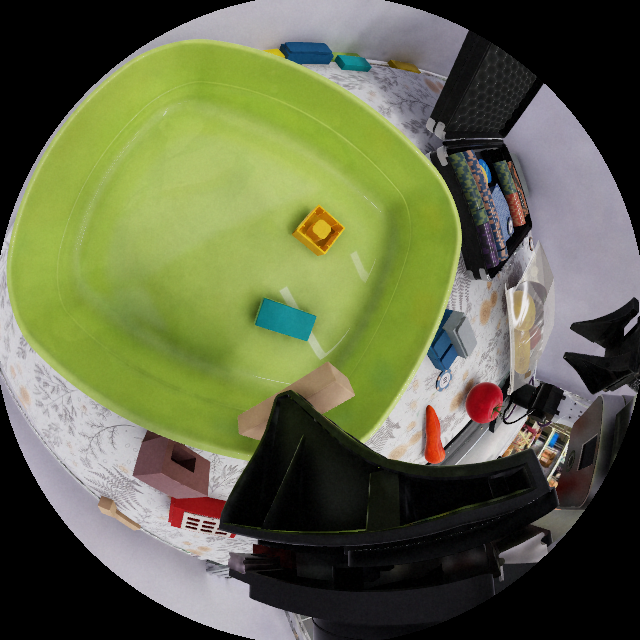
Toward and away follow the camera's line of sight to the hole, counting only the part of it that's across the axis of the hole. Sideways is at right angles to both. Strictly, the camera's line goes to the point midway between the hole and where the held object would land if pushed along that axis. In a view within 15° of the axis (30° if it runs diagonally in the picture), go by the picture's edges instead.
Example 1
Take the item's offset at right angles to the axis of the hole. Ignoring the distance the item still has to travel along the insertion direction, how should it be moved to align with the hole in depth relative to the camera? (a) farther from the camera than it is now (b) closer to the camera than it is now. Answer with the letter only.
a

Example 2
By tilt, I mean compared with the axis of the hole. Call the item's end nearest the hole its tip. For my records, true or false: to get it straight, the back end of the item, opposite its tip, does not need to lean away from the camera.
False

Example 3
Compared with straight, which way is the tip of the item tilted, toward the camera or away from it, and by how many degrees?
Away from the camera, 11.3°

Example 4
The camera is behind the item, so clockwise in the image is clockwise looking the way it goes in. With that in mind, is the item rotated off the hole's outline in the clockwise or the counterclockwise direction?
It's rotated off in the counterclockwise direction.

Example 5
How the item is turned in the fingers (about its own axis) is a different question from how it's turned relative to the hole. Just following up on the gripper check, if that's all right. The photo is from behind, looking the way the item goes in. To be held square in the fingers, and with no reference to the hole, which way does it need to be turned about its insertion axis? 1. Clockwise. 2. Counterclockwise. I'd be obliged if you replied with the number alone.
1

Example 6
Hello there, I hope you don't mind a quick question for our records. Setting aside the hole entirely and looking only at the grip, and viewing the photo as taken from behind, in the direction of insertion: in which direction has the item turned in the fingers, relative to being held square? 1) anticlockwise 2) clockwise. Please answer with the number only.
1

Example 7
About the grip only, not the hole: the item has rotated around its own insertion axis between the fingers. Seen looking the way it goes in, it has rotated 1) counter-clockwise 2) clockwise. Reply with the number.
1

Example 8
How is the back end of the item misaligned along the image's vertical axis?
Tilted up

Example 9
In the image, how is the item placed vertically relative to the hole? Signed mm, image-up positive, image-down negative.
+8.2 mm

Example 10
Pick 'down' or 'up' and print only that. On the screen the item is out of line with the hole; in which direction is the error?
up

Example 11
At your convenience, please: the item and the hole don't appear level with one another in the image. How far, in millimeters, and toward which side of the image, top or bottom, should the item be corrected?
Toward the bottom, 8.2 mm
